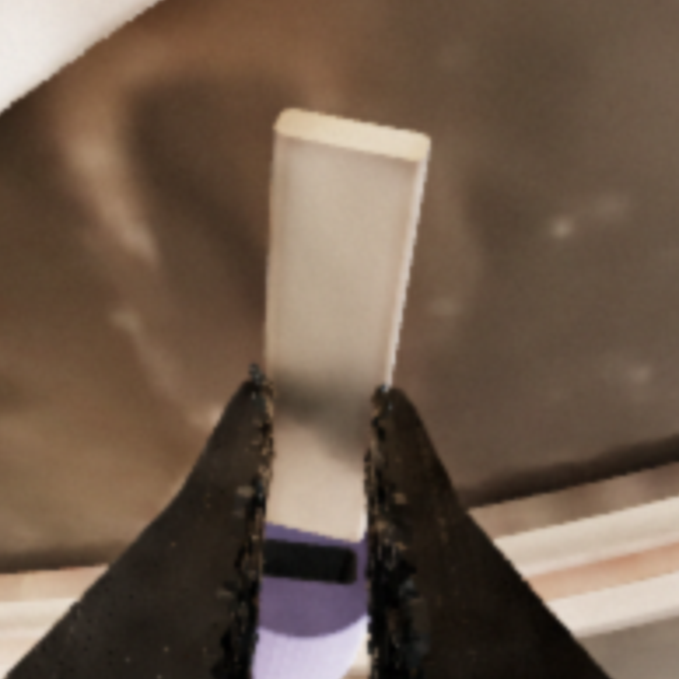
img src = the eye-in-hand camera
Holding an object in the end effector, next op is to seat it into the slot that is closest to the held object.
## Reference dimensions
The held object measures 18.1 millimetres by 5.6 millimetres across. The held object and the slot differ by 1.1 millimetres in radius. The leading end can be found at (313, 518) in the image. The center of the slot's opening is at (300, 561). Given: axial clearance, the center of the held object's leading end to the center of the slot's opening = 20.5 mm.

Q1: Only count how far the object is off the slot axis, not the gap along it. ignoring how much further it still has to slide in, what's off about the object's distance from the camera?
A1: it's too close

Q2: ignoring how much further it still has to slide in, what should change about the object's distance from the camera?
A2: make it farther

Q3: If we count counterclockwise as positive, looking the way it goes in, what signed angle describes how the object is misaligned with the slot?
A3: -11.1°

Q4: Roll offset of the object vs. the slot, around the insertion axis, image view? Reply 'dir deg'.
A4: cw 11.1

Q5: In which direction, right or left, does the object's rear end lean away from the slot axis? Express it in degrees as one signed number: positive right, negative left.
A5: -5.1

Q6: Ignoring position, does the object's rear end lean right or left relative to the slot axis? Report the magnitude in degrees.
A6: 5.1° left

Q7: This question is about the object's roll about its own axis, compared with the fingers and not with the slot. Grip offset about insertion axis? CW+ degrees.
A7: +11.6°

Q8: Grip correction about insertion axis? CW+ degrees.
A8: -11.6°

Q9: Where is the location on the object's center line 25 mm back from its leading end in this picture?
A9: (322, 431)

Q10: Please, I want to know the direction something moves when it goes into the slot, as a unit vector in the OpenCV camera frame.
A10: [-0.20, 0.80, 0.57]

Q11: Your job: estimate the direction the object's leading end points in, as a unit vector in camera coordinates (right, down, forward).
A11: [-0.12, 0.82, 0.56]

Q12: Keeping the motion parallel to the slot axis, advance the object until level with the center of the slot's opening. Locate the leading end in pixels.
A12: (299, 573)
